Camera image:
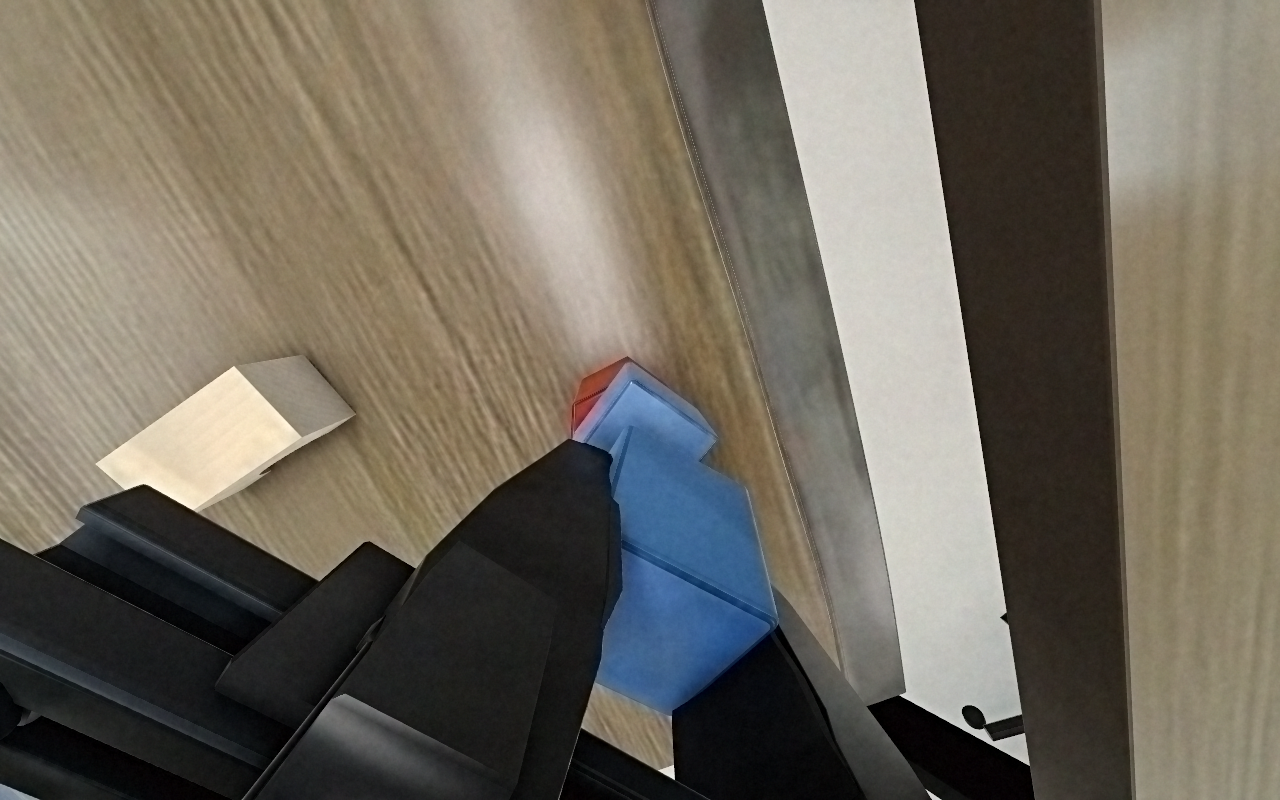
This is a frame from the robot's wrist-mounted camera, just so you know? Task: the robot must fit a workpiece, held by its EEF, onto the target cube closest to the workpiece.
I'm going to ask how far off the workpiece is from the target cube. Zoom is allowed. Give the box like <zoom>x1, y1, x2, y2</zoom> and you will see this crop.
<zoom>460, 360, 870, 770</zoom>
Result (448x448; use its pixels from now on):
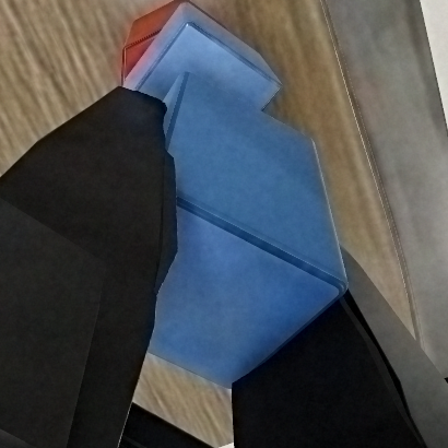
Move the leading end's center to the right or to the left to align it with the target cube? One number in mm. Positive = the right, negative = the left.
-0.7
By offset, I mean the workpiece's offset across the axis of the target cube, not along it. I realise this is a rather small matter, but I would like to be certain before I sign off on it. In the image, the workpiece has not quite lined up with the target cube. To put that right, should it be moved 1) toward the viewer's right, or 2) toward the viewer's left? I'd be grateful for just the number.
2
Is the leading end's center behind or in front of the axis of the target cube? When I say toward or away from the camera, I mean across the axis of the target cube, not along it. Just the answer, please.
Behind
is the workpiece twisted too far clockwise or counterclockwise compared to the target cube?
counterclockwise
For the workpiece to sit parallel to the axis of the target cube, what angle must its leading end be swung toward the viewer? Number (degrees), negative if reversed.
-7.2
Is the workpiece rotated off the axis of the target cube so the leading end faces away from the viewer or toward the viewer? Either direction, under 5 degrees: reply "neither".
Toward
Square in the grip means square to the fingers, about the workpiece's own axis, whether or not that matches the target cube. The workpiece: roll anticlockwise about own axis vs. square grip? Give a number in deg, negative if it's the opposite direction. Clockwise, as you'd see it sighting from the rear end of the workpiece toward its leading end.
+8.4
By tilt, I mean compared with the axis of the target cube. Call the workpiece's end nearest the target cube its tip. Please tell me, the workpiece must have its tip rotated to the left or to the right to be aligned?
To the left.
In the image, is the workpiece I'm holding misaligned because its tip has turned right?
Yes
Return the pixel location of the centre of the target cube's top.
[198, 103]
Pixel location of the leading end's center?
[212, 159]
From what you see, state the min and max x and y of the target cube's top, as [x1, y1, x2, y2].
[110, 16, 285, 181]
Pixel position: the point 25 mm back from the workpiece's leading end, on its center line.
[198, 272]
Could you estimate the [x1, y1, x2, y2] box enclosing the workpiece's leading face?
[116, 67, 319, 236]
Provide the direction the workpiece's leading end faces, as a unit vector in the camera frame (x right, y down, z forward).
[0.11, -0.39, 0.91]
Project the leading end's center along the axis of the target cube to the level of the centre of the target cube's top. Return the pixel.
[205, 125]
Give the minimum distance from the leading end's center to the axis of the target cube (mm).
5.8 mm
